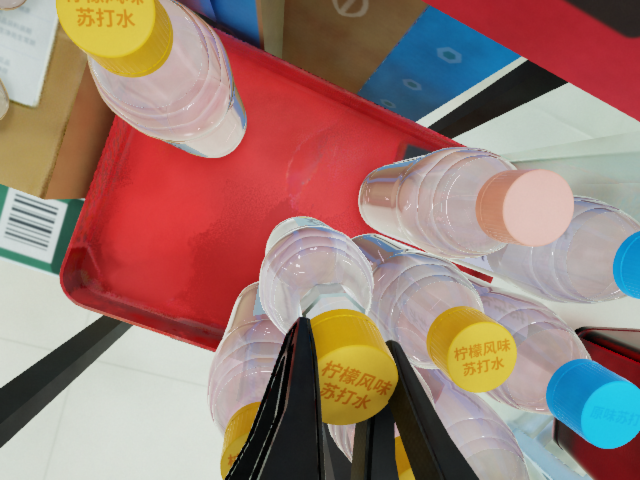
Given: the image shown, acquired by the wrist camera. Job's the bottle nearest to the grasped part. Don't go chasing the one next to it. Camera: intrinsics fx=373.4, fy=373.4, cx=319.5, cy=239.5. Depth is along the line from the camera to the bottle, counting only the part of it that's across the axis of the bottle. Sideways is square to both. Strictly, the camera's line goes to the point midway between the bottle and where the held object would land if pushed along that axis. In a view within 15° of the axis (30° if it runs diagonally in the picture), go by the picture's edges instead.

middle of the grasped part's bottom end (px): (337, 348)
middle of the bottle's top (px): (334, 324)
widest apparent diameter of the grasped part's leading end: 92 px
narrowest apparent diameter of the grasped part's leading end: 74 px
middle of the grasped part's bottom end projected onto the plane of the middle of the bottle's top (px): (330, 333)
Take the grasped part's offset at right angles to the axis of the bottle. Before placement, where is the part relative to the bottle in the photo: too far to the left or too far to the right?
It's too far to the left.
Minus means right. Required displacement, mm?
-2 mm
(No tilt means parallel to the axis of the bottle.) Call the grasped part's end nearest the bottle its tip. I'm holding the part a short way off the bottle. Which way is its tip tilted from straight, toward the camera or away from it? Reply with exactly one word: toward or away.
toward
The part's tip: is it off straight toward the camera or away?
Toward, by 14°.
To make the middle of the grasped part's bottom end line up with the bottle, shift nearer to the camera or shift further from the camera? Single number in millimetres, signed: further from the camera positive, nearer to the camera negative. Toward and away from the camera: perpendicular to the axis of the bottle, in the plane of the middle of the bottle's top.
-3
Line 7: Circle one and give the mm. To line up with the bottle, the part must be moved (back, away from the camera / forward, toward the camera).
Forward, toward the camera, 3 mm
